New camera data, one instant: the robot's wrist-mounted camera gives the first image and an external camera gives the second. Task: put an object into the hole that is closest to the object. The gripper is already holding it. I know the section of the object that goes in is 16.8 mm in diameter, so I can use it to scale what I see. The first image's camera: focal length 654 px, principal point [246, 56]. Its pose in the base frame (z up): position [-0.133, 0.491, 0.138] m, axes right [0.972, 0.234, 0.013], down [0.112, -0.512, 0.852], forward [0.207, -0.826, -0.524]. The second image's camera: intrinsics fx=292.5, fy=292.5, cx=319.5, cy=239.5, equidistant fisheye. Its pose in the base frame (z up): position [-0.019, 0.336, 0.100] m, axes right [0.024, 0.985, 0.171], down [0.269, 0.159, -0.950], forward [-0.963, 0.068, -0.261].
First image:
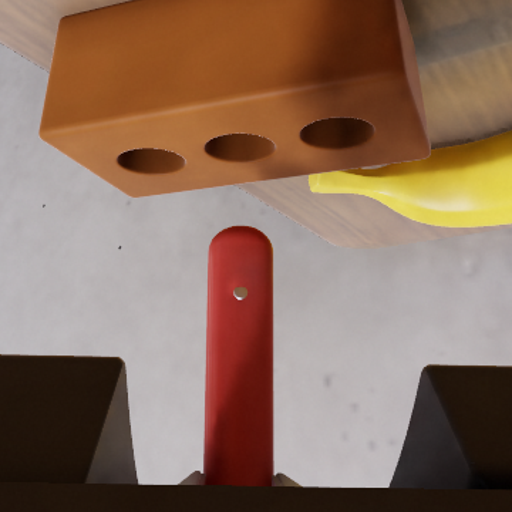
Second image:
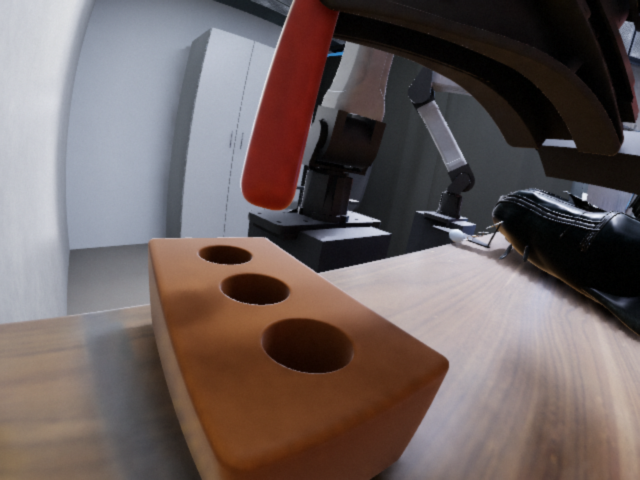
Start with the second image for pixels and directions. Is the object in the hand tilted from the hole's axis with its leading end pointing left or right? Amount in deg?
6° left
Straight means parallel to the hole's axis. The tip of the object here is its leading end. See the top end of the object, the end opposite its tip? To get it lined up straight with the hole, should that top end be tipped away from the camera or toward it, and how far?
Toward the camera, 2 degrees.
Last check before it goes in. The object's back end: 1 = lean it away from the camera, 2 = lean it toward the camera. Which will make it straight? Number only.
2
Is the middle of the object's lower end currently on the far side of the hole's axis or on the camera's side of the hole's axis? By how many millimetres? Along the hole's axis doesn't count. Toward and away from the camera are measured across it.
0 mm
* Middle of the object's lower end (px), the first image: [241, 230]
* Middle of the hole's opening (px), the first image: [240, 148]
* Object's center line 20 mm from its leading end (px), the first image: [240, 308]
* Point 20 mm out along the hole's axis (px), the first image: [240, 218]
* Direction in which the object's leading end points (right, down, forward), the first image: [0.01, -0.79, 0.61]
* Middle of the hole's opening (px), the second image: [255, 287]
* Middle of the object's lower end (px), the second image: [264, 207]
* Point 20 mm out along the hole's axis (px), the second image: [262, 219]
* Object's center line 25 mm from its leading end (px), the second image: [288, 115]
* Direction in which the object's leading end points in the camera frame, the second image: [-0.26, 0.94, 0.21]
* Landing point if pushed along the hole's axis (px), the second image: [255, 287]
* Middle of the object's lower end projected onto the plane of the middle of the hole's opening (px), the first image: [240, 148]
